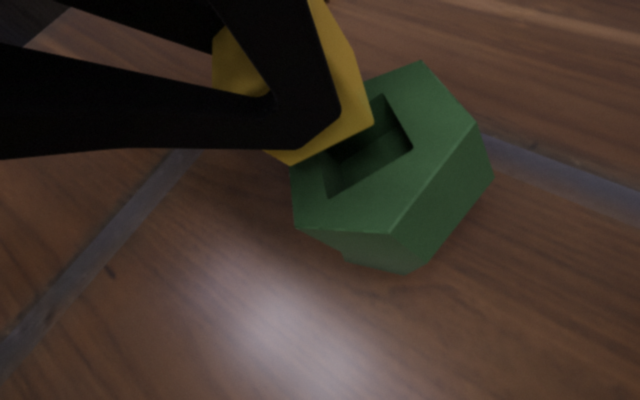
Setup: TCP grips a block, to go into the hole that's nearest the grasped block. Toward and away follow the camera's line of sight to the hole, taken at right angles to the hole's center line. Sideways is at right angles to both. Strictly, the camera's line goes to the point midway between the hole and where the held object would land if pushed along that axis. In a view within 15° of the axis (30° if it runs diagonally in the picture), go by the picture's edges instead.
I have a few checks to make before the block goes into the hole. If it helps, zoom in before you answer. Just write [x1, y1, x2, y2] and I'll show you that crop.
[190, 0, 470, 280]
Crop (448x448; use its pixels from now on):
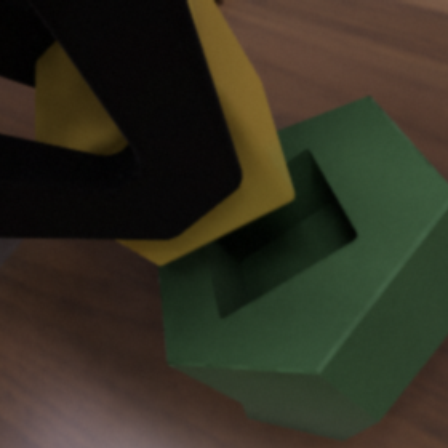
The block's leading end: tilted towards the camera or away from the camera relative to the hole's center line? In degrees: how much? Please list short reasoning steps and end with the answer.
Leading end at (211,176)
10 mm back along its center line: (177,141)
If it were straight, that would be at (173,135)
The difference has a component of 5.9 px towards the camera
At about 2.68 px/mm, that's 5.9 / 2.68 = 2.2 mm
Its rear end leans asin(2.2 / 10) = 13° that way, so its leading end points away from the camera
Final answer: 13° away
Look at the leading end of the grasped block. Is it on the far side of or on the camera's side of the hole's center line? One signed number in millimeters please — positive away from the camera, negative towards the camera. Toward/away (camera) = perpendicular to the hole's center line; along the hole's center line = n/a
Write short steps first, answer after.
Leading end at (211,176), hole at (265,230)
Gap along the axis ≈ 14.2 mm
Pushed straight in, it lands at (254,223)
Its miss has a component of 13.2 px away from the camera
Scale that way ≈ 3.24 px/mm
Offset = 13.2 / 3.24 = 4.1 mm
Final answer: 4.1
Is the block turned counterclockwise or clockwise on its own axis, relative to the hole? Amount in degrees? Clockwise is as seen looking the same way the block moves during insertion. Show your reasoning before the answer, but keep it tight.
Across its leading end, its midline runs from (152,210) to (279,136)
Matched to the hole, that would run from (154,217) to (275,128)
So it's rolled about 8° clockwise
Final answer: 8° clockwise
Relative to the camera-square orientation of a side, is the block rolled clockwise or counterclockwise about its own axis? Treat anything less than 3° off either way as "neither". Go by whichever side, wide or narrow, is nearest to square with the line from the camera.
clockwise
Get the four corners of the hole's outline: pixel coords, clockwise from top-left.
(200,226), (307,147), (359,237), (220,320)
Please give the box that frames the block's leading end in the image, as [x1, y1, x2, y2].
[146, 81, 298, 269]
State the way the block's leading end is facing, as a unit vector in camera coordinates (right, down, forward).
[0.53, 0.27, 0.80]
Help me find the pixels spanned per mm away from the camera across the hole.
3.4
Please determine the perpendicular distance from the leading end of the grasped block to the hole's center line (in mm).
4.1
